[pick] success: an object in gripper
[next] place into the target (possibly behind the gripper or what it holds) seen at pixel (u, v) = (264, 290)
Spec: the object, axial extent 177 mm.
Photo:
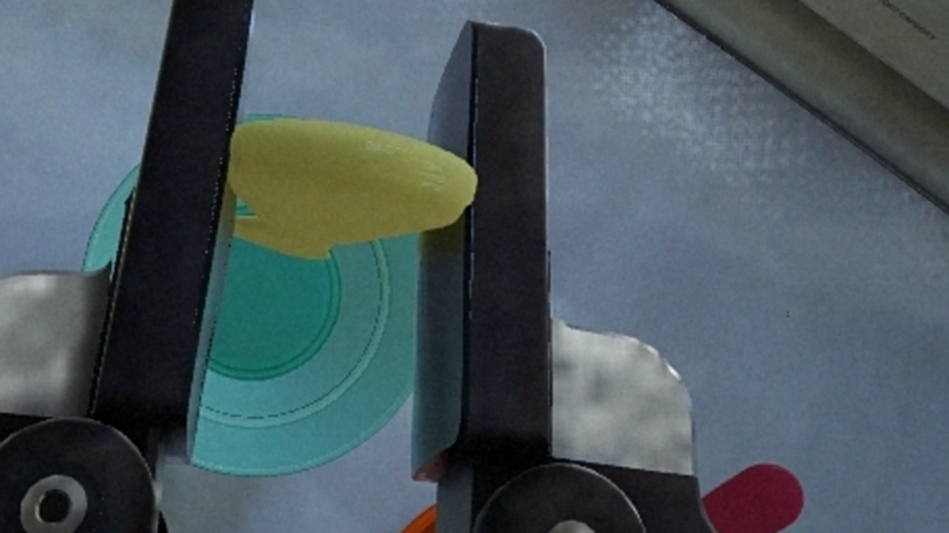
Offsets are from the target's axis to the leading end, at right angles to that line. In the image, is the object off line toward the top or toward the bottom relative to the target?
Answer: Toward the top
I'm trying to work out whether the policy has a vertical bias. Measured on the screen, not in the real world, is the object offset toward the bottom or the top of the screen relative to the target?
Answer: Top
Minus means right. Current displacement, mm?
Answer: -9 mm
